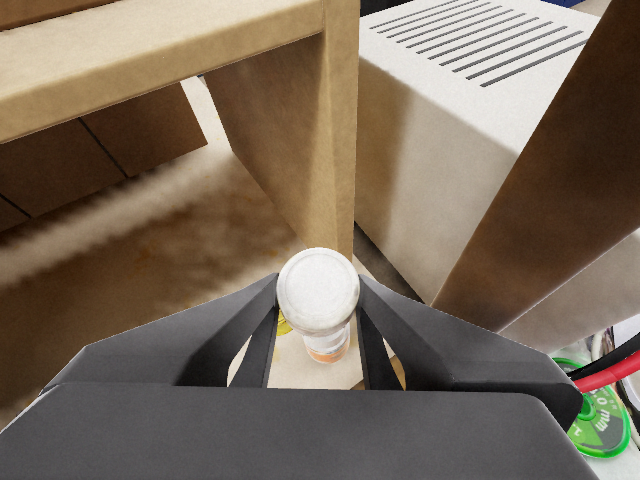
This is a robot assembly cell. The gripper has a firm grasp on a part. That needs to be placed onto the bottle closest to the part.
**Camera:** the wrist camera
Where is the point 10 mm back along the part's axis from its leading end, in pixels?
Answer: [318, 288]
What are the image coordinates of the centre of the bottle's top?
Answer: [324, 319]
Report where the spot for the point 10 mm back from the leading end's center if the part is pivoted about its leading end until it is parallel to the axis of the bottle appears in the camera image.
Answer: [315, 285]
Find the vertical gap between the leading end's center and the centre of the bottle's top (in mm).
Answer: 44.1
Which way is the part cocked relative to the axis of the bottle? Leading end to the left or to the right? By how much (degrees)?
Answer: 4° left
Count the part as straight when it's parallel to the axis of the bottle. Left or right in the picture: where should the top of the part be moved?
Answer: Left
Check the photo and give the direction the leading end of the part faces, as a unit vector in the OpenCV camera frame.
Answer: [-0.01, 0.49, 0.87]
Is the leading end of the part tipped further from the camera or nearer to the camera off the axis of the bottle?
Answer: Further
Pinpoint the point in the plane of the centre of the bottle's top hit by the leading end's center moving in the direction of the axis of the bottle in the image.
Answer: [324, 331]
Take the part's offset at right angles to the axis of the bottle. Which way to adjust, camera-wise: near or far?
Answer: Far.
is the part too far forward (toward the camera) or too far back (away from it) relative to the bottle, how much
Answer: too far forward, 6.7 mm
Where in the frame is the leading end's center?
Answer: [317, 296]
